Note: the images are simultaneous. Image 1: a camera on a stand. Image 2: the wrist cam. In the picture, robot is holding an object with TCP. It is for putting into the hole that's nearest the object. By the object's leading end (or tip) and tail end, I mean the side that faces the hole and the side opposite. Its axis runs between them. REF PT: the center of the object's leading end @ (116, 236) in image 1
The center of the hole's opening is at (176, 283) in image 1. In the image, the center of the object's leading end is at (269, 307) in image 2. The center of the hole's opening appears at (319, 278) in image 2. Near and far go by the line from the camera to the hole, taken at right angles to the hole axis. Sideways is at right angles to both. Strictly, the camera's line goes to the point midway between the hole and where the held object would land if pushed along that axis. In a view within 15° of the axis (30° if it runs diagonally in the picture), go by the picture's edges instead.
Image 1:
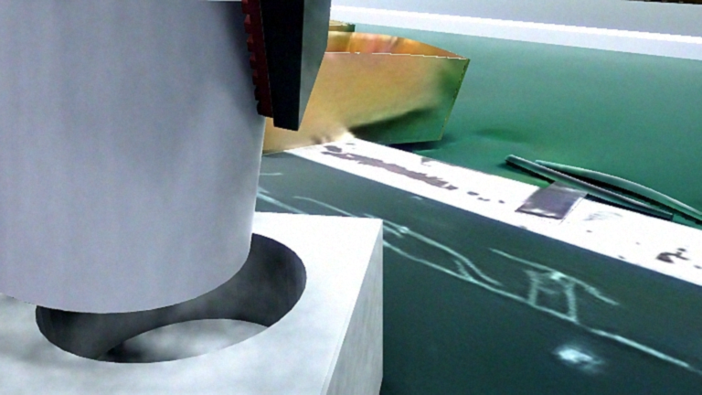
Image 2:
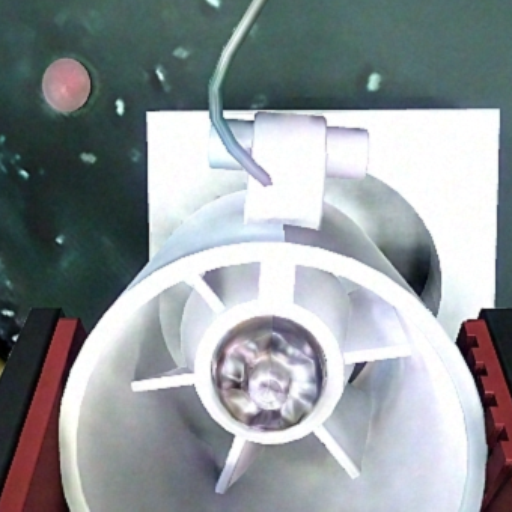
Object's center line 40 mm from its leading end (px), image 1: (120, 48)
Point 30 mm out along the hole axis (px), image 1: (159, 154)
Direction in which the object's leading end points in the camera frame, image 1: [-0.16, 0.90, 0.40]
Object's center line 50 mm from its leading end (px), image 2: (268, 433)
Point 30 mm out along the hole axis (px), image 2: (304, 323)
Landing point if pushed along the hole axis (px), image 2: (278, 290)
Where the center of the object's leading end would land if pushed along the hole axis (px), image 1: (125, 288)

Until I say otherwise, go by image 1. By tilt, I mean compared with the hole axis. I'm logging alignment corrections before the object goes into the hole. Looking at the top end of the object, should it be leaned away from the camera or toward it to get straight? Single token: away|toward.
away

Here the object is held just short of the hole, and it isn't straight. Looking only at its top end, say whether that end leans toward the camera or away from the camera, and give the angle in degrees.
Toward the camera, 5°

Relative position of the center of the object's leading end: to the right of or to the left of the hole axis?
Left

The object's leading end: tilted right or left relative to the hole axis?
Left

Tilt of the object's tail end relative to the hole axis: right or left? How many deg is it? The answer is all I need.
Right, 9 deg
